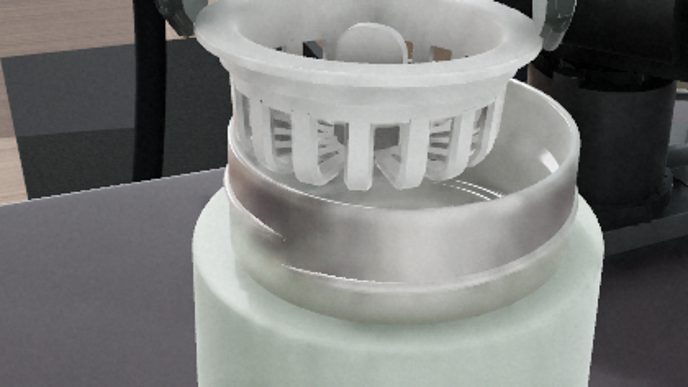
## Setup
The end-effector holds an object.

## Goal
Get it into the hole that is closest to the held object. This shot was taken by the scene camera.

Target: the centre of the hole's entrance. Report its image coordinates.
(408, 123)
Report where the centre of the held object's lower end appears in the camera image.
(367, 148)
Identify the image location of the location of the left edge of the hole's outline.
(237, 119)
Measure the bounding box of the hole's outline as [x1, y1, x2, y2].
[236, 61, 572, 206]
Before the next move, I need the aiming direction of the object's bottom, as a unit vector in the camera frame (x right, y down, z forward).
[-0.08, 0.96, 0.27]
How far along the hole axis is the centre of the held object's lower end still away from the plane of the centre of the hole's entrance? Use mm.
3 mm
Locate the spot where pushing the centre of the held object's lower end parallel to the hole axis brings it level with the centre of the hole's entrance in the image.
(367, 172)
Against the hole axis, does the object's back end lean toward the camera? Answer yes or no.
No
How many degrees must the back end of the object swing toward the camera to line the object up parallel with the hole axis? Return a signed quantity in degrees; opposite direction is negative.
4
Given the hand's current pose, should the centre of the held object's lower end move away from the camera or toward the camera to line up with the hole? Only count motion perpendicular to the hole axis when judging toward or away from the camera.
Away
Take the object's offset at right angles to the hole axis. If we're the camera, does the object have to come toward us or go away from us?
away from us
